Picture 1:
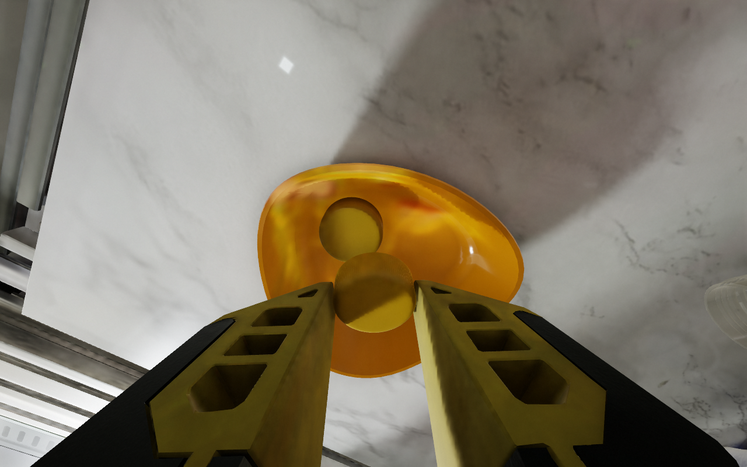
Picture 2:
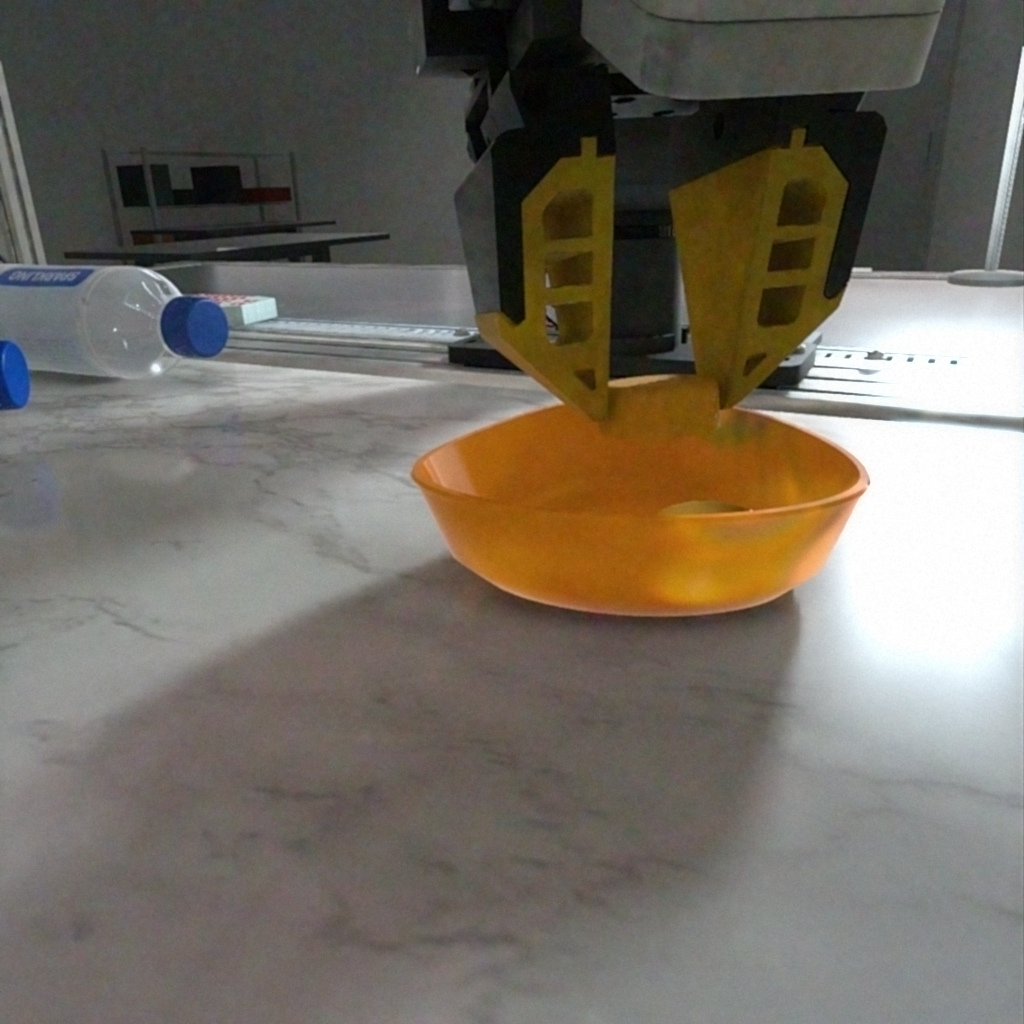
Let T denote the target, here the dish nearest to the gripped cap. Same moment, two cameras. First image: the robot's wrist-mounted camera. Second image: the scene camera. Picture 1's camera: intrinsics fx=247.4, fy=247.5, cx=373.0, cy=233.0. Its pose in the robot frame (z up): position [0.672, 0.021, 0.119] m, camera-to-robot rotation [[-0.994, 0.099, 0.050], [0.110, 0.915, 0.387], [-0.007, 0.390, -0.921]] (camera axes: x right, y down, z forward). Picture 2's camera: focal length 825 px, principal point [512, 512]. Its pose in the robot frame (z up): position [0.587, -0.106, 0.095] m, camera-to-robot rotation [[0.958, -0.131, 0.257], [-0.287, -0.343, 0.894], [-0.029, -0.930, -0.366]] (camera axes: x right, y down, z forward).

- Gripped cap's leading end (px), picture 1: [373, 283]
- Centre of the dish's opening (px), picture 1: [384, 286]
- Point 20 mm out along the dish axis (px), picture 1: [386, 320]
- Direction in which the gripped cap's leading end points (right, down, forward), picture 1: [-0.02, -0.51, 0.86]
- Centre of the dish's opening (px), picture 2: [633, 448]
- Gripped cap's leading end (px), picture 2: [658, 429]
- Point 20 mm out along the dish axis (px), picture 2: [635, 372]
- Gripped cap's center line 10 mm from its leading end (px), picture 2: [656, 389]
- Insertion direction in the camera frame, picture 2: [0.03, 0.93, 0.37]
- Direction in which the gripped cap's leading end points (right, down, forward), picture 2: [0.08, 0.97, 0.24]
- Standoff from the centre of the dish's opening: 0.65 cm
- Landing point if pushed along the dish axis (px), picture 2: [657, 454]
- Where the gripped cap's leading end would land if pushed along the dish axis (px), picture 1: [373, 274]
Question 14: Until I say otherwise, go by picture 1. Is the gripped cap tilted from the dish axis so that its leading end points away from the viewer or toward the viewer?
Toward
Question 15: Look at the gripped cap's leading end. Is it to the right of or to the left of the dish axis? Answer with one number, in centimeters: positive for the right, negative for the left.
-0.42
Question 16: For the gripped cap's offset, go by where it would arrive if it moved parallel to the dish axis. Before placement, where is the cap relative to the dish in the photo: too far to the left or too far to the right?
It's too far to the left.
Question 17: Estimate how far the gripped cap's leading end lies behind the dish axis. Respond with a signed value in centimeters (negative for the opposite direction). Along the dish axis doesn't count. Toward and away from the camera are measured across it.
-0.62
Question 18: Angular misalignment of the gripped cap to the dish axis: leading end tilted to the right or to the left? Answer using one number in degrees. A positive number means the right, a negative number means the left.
-1
